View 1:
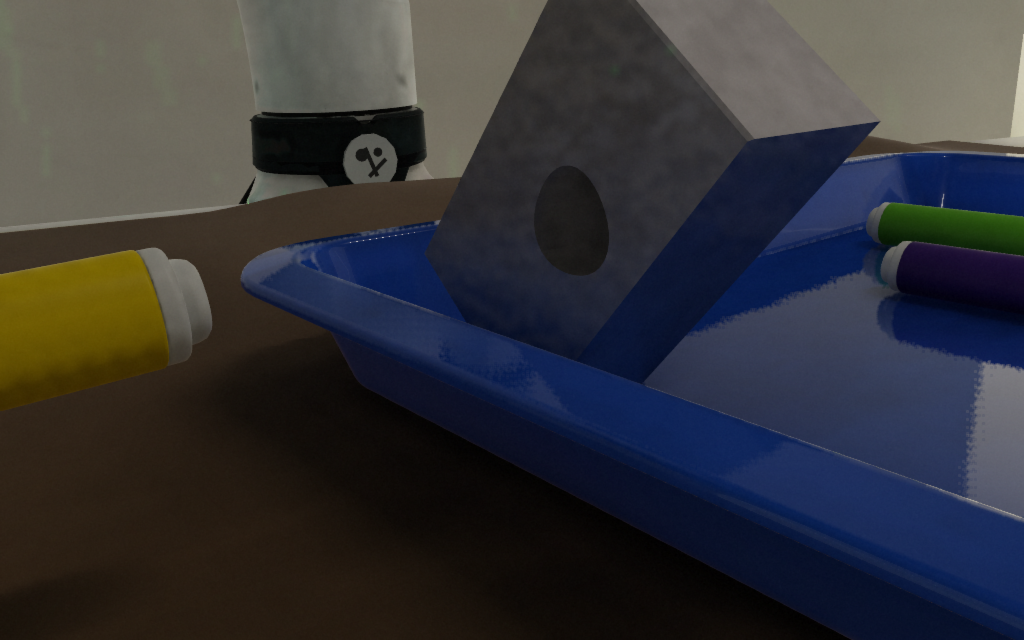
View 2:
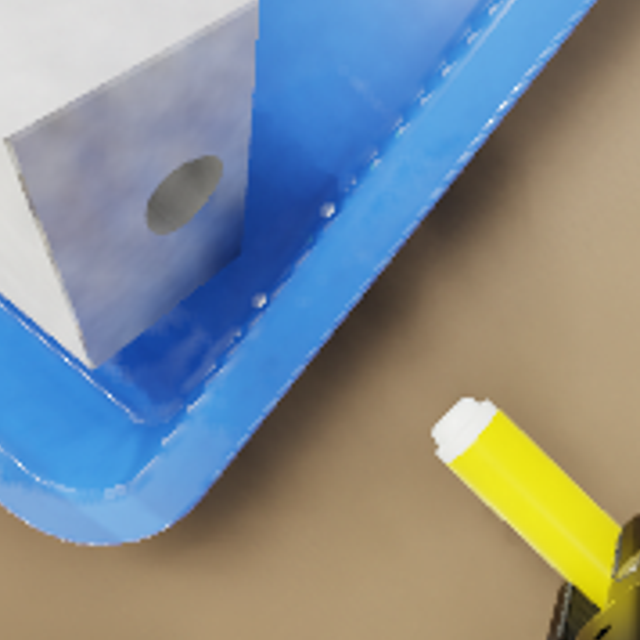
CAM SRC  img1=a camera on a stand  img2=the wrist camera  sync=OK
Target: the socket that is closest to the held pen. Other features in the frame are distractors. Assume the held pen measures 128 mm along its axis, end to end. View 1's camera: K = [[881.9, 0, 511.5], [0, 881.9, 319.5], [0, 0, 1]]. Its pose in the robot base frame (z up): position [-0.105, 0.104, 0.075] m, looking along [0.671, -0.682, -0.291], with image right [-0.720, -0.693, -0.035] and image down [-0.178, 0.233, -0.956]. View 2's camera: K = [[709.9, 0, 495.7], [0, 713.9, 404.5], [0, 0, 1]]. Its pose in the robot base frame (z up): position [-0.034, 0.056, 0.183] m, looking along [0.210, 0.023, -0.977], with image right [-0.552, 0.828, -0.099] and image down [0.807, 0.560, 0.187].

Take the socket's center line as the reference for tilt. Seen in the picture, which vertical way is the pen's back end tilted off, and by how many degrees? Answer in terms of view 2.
Down, 3°
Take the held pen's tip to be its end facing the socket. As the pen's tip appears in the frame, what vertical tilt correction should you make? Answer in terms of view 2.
Tip tilted down
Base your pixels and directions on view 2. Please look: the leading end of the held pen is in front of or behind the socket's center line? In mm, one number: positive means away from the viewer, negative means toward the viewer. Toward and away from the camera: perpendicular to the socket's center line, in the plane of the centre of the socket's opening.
0
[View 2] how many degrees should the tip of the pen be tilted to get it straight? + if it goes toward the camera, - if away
-3°
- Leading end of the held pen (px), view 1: [200, 299]
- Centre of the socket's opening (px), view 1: [569, 223]
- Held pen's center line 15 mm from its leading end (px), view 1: [78, 327]
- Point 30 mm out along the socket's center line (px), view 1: [429, 250]
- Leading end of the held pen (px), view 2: [447, 414]
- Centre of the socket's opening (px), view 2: [184, 195]
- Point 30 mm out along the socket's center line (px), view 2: [300, 297]
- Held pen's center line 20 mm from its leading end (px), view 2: [518, 482]
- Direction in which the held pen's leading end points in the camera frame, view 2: [-0.72, -0.69, -0.11]
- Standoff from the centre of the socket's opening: 67 mm
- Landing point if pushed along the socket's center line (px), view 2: [189, 188]
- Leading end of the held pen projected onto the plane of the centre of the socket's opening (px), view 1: [576, 225]
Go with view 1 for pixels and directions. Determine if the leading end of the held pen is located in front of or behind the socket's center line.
In front
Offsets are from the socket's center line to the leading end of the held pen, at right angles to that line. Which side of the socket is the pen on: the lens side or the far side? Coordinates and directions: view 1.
the lens side
